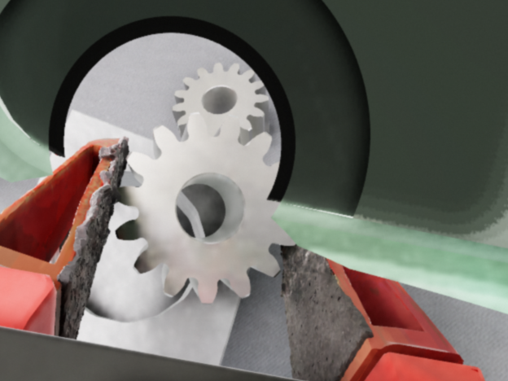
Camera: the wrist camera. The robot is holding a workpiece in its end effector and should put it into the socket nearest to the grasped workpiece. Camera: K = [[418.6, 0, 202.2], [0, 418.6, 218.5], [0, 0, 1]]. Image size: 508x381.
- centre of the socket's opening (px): [130, 243]
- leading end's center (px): [198, 210]
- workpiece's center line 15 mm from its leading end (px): [205, 209]
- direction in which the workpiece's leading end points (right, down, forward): [-0.12, 0.00, 0.99]
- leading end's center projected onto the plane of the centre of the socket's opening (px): [194, 217]

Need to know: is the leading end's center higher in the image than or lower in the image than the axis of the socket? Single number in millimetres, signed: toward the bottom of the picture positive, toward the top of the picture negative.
-8.4

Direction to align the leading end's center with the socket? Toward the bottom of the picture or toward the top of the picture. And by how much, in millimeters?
8.4 mm down

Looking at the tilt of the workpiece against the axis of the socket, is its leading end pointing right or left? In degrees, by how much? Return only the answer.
3° right

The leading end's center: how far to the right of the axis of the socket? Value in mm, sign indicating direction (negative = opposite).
18.4

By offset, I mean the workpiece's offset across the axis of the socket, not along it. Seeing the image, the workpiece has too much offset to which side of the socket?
The right

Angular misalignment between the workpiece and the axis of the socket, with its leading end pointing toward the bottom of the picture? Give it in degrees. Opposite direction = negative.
-12

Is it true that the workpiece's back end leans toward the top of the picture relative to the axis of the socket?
no
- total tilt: 13°
